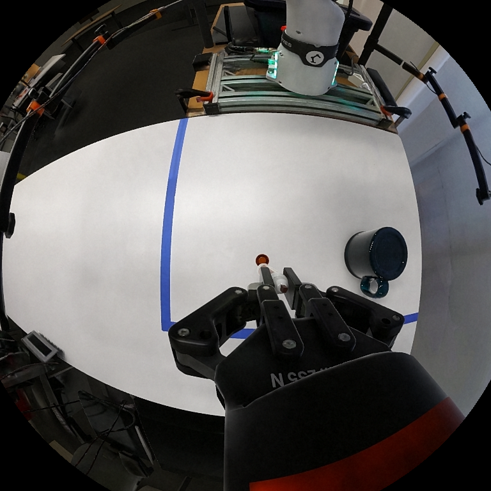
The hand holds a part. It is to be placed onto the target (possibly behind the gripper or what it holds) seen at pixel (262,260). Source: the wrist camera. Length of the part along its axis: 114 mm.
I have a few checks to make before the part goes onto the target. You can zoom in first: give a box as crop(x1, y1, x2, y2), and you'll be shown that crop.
crop(230, 230, 330, 330)
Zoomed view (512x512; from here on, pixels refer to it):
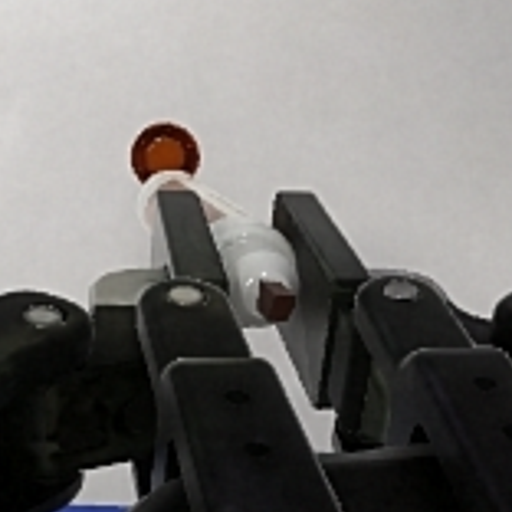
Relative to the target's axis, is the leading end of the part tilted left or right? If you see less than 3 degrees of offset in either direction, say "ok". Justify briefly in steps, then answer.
Leading end at [171, 205]
50 mm back along its center line: [205, 237]
If it were straight, that would be at [180, 217]
The difference has a component of 25.2 px right
At about 5.03 px/mm, that's 25.2 / 5.03 = 5.0 mm
Its back end leans asin(5.0 / 50) = 6° that way, so its leading end points left
So: Left
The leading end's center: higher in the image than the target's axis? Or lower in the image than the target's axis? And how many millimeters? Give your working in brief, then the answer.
Leading end at [171, 205], target at [165, 157]
Gap along the axis ≈ 6.0 mm
Pushed straight on, it lands at [170, 204]
Its miss has a component of 46.9 px down in the image
Scale that way ≈ 3.92 px/mm
Offset = 46.9 / 3.92 = 12.0 mm
So: Lower, 12.0 mm
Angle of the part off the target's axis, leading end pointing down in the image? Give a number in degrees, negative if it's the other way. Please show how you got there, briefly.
Leading end at [171, 205]
50 mm back along its center line: [205, 237]
If it were straight, that would be at [180, 217]
The difference has a component of 19.9 px down in the image
At about 5.01 px/mm, that's 19.9 / 5.01 = 4.0 mm
Its back end leans asin(4.0 / 50) = 5° that way, so its leading end points up in the image
So: -5
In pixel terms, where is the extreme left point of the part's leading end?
[136, 205]
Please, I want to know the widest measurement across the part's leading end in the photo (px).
71 px
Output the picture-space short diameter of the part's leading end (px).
69 px
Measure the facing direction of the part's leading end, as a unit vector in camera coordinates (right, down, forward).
[-0.04, 0.00, 1.00]
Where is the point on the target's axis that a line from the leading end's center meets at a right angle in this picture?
[166, 157]
